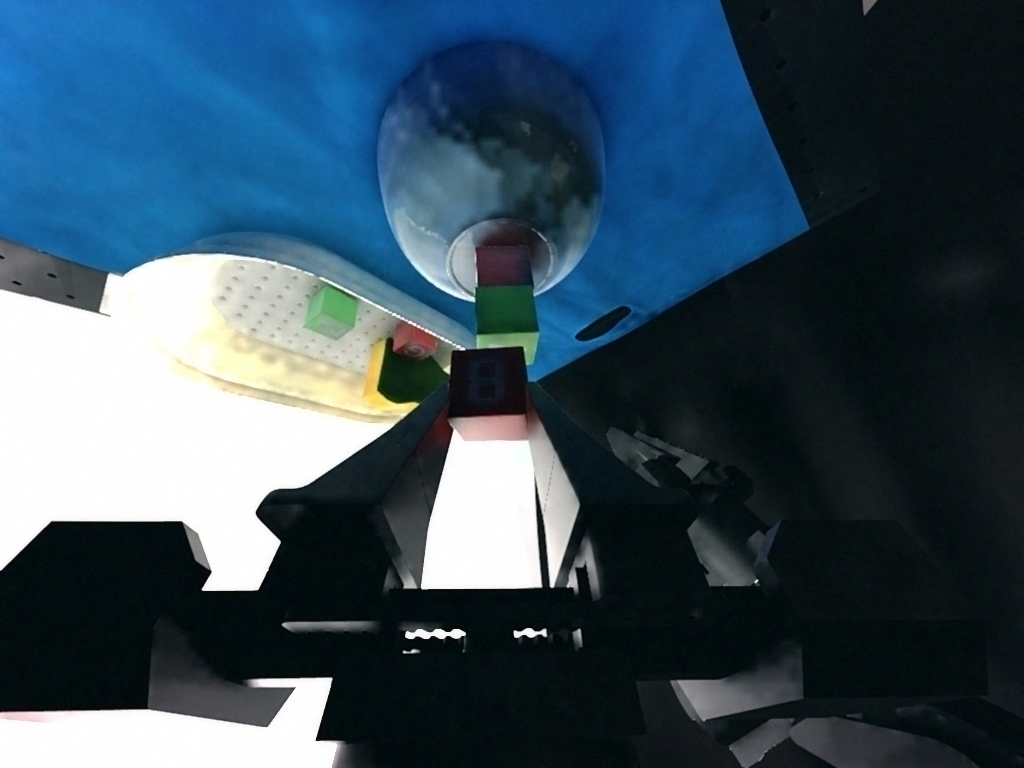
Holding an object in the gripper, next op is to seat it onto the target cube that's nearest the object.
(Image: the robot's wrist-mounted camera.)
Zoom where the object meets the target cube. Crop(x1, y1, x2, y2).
crop(400, 260, 600, 460)
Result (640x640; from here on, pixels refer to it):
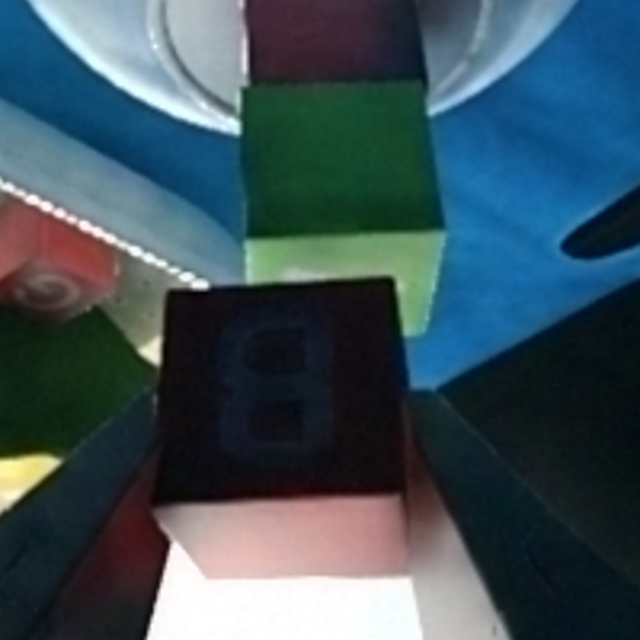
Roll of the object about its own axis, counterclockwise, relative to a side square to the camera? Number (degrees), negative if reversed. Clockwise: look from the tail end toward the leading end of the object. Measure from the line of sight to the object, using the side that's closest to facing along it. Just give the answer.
10
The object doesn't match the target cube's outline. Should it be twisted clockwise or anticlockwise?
clockwise
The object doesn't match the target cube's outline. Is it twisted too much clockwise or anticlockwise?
anticlockwise
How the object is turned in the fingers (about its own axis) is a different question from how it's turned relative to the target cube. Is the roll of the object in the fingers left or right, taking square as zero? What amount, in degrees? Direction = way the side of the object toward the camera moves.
8° left
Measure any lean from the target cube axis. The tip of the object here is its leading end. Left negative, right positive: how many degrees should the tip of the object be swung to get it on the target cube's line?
-5°
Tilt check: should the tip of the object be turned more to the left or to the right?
left
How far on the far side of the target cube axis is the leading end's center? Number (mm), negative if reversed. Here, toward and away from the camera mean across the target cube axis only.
-15
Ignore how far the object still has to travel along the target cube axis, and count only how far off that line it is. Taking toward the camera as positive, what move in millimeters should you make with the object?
-15 mm
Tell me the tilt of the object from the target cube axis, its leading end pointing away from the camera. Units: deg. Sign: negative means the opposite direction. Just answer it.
1
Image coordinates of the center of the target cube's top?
(342, 292)
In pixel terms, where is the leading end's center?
(297, 339)
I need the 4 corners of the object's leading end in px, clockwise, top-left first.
(163, 285), (396, 271), (411, 384), (215, 394)
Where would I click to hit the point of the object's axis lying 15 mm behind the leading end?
(294, 438)
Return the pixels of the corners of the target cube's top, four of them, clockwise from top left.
(243, 241), (447, 231), (426, 335), (251, 345)
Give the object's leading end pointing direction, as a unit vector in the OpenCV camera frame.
[0.00, -0.89, 0.46]
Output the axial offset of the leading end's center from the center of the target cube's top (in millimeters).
16
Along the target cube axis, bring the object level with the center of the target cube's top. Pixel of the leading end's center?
(289, 242)
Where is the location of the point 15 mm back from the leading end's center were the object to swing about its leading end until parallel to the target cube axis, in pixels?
(304, 438)
